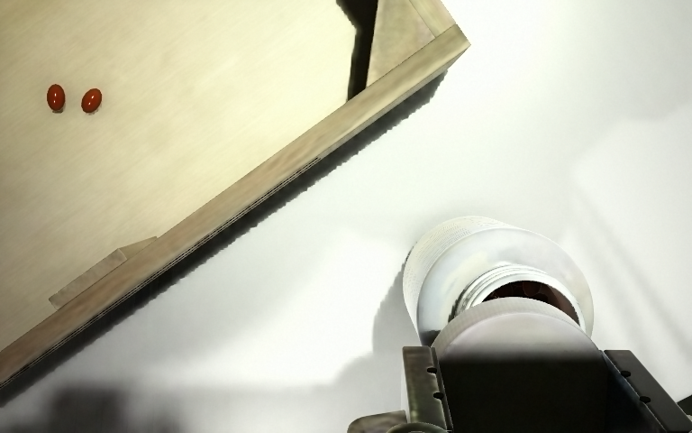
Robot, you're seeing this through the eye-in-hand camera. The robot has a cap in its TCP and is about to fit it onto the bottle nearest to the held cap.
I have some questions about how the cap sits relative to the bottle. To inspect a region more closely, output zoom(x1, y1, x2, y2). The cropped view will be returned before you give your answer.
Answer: zoom(320, 103, 650, 433)
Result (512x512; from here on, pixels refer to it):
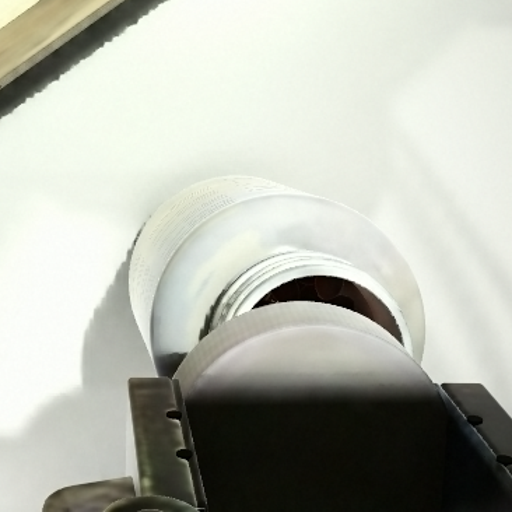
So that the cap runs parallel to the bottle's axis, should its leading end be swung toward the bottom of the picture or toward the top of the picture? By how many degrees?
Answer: down, 5°
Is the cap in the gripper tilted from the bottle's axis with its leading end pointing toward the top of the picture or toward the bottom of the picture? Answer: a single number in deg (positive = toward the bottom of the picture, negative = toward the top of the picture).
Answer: -5
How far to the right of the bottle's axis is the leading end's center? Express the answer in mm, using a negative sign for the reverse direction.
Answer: -13.0
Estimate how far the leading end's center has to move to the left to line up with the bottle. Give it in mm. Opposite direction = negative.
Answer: -13.0
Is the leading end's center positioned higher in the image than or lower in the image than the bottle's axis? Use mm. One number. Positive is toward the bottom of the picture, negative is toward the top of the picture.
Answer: 1.6
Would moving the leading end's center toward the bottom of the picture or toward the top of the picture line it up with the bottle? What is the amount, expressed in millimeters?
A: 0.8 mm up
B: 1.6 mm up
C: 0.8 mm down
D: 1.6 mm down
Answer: B
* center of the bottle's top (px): (318, 360)
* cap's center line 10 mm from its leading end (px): (310, 461)
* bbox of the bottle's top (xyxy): [224, 266, 413, 452]
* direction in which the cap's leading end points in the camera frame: [0.01, -0.16, 0.99]
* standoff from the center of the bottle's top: 39.7 mm
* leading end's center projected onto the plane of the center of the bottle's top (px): (246, 369)
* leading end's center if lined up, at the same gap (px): (384, 422)
